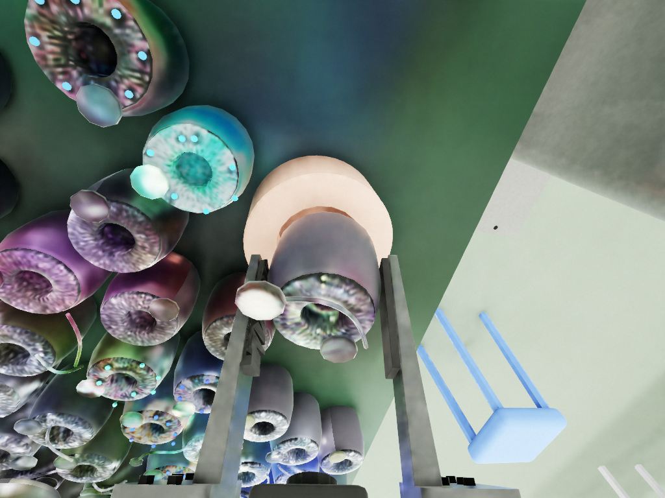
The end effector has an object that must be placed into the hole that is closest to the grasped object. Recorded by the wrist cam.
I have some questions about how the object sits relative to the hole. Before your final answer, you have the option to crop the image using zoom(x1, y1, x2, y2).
zoom(150, 140, 430, 420)
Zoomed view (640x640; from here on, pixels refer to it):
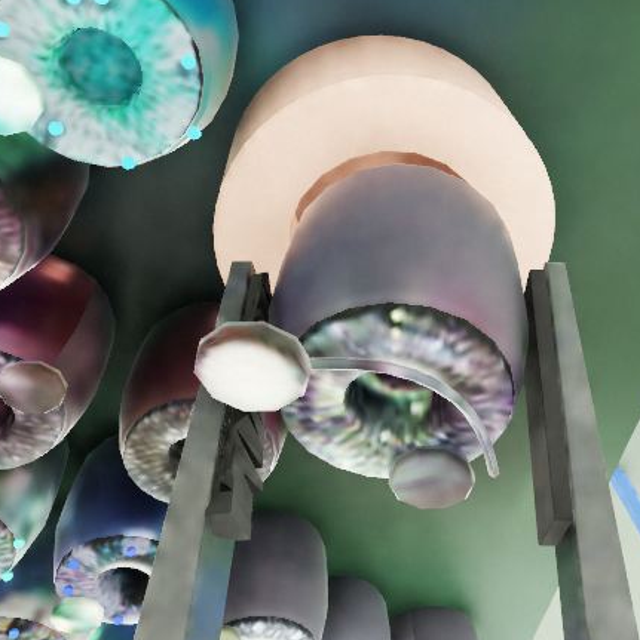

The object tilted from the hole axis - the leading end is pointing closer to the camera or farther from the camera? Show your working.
Leading end at [402, 253]
50 mm back along its center line: [394, 419]
If it were straight, that would be at [433, 401]
The difference has a component of 12.2 px farther from the camera
At about 4.26 px/mm, that's 12.2 / 4.26 = 2.9 mm
Its rear end leans asin(2.9 / 50) = 3° that way, so its leading end points closer to the camera
Answer: closer

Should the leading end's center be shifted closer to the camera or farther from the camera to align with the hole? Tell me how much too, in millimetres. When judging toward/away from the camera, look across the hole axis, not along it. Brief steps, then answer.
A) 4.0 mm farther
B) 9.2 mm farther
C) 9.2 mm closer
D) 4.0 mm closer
Leading end at [402, 253], hole at [389, 243]
Gap along the axis ≈ 21.4 mm
Pushed straight in, it lands at [393, 211]
Its miss has a component of 30.5 px closer to the camera
Scale that way ≈ 3.33 px/mm
Offset = 30.5 / 3.33 = 9.2 mm
Answer: B
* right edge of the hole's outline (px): [487, 224]
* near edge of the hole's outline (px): [370, 152]
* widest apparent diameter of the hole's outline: 199 px
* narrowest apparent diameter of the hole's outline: 171 px
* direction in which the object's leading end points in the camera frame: [0.01, -0.57, 0.82]
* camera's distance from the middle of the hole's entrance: 18.7 cm
